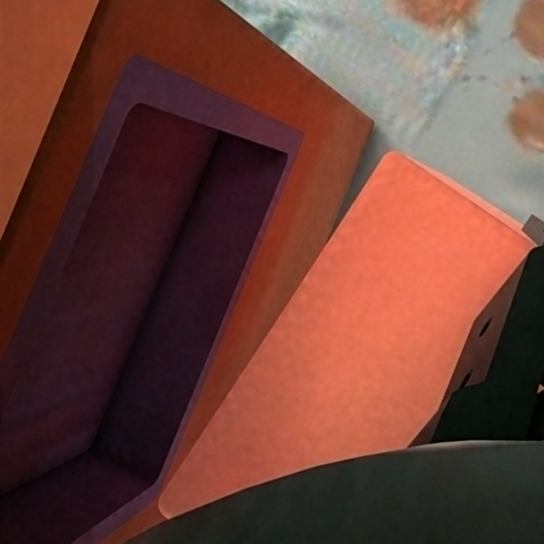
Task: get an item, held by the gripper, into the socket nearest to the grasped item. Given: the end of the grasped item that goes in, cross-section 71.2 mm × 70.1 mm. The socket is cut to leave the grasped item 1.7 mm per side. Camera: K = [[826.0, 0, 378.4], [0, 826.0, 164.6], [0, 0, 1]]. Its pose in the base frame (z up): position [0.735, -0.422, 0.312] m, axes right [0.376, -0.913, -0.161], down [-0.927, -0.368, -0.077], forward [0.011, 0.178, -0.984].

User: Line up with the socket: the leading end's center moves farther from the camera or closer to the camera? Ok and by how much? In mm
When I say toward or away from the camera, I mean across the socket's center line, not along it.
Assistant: 30 mm closer
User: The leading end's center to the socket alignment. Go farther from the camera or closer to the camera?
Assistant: Closer
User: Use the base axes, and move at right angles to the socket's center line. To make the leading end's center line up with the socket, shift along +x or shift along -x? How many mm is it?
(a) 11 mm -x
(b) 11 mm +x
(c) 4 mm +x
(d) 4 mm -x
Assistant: a
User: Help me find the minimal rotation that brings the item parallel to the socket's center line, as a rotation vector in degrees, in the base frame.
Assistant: [1, 0, 12]
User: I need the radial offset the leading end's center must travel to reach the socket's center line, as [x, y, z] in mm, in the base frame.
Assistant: [-11.2, 0.0, 33.0]
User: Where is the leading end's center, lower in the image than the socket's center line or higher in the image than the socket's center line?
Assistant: Higher
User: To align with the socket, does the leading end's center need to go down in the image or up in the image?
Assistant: Down
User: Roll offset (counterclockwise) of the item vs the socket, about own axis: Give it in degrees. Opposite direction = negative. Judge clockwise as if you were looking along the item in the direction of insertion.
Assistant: 1
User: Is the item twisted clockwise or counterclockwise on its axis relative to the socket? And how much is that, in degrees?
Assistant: 1° counterclockwise
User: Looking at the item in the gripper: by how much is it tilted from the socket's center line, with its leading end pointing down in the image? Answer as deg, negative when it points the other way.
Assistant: -12
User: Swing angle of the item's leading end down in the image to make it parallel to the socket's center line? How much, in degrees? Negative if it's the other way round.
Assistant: 12
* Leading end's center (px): (322, 306)
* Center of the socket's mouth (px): (147, 341)
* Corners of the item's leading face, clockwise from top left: (386, 145), (440, 171), (280, 411), (148, 506)
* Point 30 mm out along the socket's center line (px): (308, 416)
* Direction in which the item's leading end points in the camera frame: [-0.81, -0.55, 0.20]
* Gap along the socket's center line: 19 mm
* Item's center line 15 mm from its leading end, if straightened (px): (390, 336)
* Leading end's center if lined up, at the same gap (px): (250, 389)
